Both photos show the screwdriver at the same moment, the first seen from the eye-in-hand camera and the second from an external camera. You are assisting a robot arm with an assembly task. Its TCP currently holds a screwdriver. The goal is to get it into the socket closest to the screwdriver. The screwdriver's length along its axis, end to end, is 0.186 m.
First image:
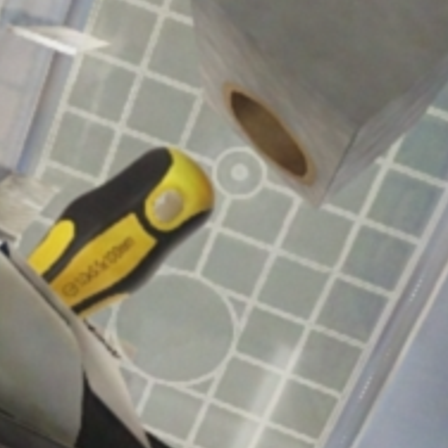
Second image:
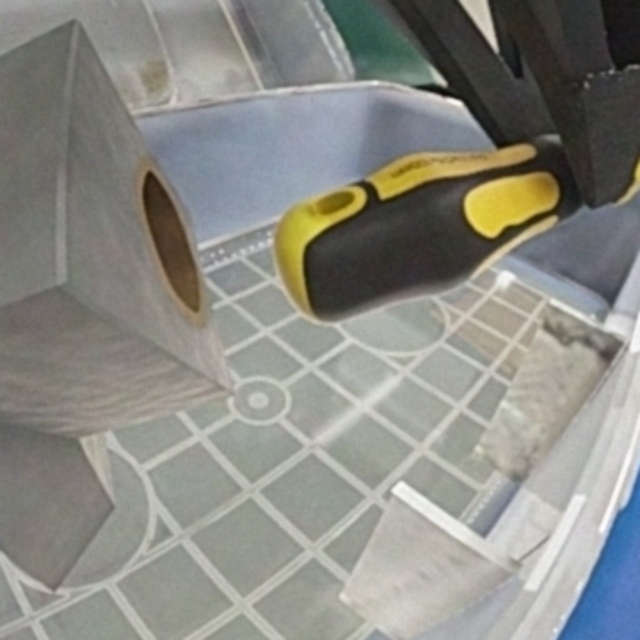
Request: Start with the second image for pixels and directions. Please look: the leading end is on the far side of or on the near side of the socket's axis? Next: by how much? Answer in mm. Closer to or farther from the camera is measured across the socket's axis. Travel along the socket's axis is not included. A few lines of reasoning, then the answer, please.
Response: The second image: leading end at [278, 277], socket at [173, 241]
The first image: leading end at [199, 167], socket at [266, 134]
Let g be the gap along the axis, d the offset away from the second image's camera, and s the offset downward in the second image
s ≈ 12.6 mm
In the second image it looks 16.4 mm out along the axis: 0.97 g + 0.23 d - 0.02 s = 16.4
In the first image it looks -4.6 mm across the axis (down is positive): 0.7 d - 0.72 s = -4.6
Solving: g = 15.7 mm, d = 6.4 mm
Answer: 6.4 mm to the far side

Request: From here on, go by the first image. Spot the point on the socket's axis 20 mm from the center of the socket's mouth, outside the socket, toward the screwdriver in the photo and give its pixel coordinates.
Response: [204, 186]

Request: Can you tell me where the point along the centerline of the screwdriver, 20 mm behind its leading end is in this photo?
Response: [141, 216]

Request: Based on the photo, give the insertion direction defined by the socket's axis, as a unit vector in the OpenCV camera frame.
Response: [0.77, -0.62, 0.14]

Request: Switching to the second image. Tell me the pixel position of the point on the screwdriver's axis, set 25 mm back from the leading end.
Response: [399, 235]

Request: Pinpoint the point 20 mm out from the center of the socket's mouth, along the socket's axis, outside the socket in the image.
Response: [278, 204]

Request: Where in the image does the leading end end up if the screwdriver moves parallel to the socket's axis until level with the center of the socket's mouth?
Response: [202, 303]

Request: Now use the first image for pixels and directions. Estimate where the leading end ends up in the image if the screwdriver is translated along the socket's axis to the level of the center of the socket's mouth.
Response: [243, 130]
